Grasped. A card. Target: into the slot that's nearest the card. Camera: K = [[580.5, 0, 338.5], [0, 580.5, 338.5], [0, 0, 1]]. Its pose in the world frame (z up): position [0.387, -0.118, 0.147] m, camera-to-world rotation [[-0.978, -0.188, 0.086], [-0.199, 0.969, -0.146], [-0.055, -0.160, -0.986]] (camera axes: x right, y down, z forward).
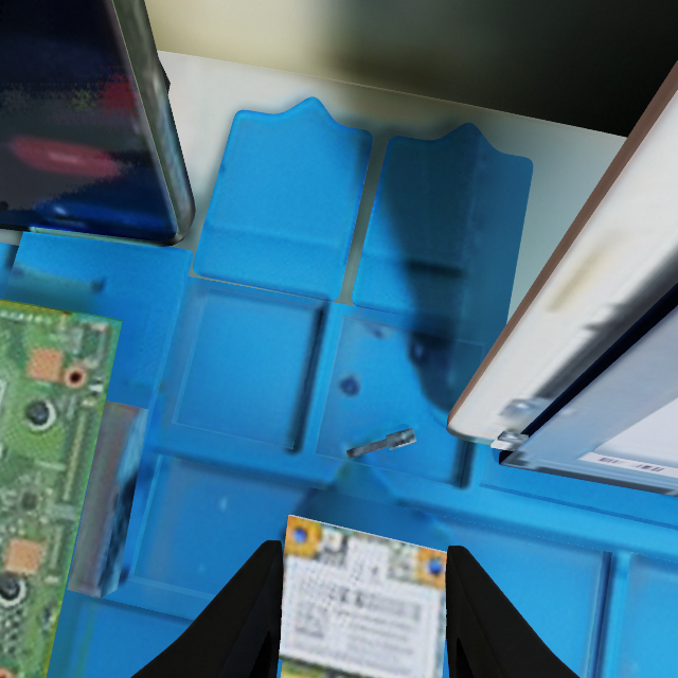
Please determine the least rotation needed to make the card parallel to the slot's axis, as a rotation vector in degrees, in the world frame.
[-5, -1, 0]
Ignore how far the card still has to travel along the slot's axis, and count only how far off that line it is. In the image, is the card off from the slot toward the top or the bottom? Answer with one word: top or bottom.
bottom
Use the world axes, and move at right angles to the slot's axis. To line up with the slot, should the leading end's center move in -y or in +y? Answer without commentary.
-y
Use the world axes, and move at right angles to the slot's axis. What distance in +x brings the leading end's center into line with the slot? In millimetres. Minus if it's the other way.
-0.4
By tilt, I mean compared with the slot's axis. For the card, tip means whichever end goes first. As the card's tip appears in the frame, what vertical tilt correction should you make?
Tip tilted up
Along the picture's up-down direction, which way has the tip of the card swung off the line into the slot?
Downward
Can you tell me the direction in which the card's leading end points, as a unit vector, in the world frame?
[-0.02, 0.09, -1.00]
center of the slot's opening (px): (365, 566)
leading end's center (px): (359, 610)
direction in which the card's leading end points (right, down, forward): [0.05, 0.25, 0.97]
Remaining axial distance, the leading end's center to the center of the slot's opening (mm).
Can't tell exactly when looking along the axis: roughly 15 to 30 mm. A look from the side would settle it.
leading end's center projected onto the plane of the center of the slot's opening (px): (362, 575)
